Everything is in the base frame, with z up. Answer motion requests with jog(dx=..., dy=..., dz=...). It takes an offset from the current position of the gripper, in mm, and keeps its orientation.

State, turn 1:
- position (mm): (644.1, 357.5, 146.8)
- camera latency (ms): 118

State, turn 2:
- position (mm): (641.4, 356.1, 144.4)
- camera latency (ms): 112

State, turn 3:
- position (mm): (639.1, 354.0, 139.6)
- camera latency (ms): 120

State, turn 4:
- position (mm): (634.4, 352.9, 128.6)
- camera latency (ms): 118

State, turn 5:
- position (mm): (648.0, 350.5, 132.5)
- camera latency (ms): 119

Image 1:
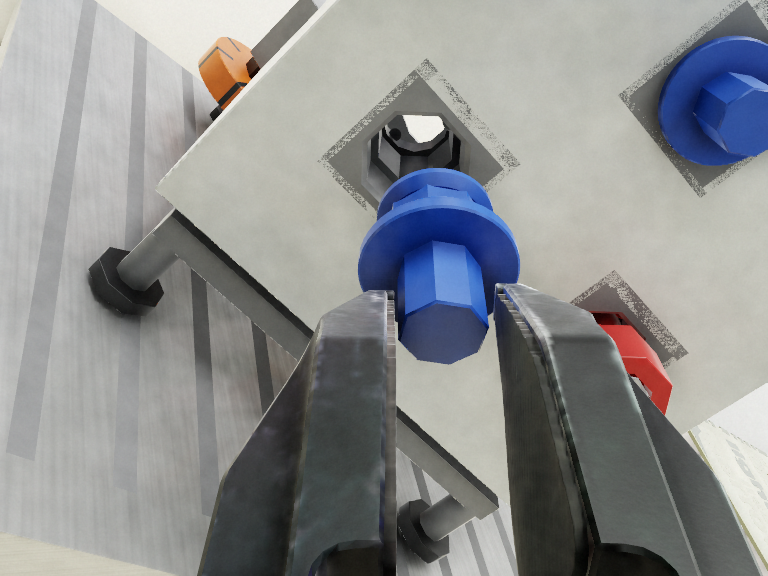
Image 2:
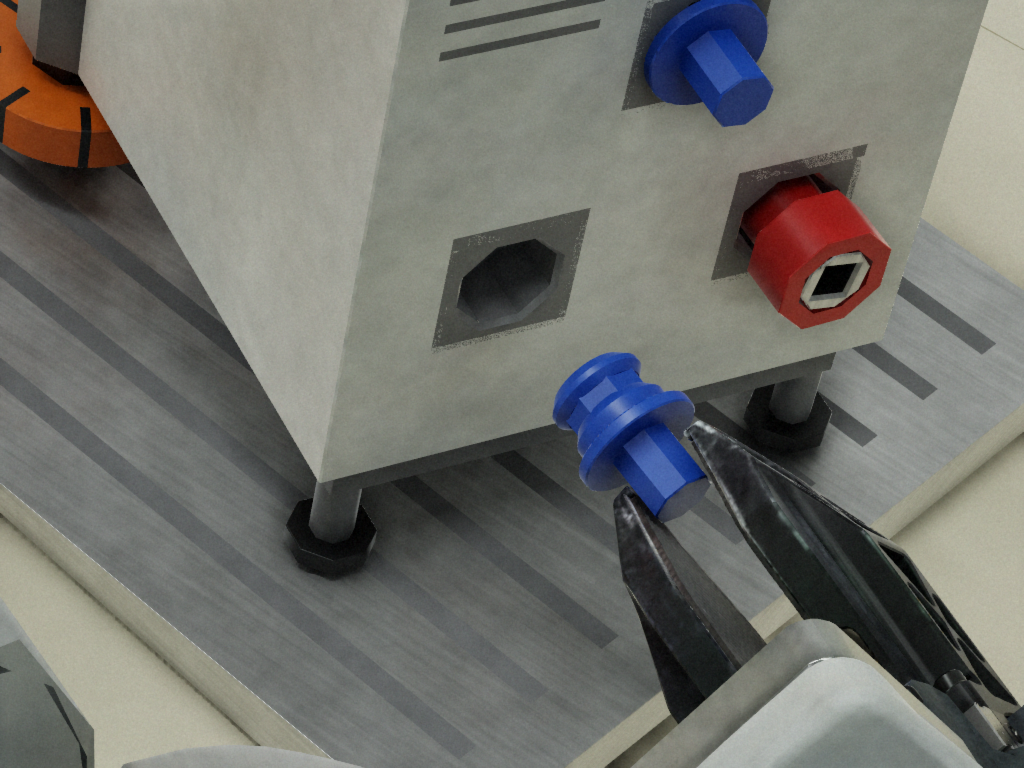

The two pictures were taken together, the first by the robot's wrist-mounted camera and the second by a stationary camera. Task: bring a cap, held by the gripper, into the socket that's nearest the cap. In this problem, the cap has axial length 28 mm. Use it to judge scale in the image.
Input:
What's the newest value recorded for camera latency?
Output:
119 ms
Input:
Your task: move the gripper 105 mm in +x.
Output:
jog(dx=105.0, dy=0.0, dz=0.0)
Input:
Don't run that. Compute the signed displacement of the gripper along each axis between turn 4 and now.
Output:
(13.6, -2.4, 3.9)
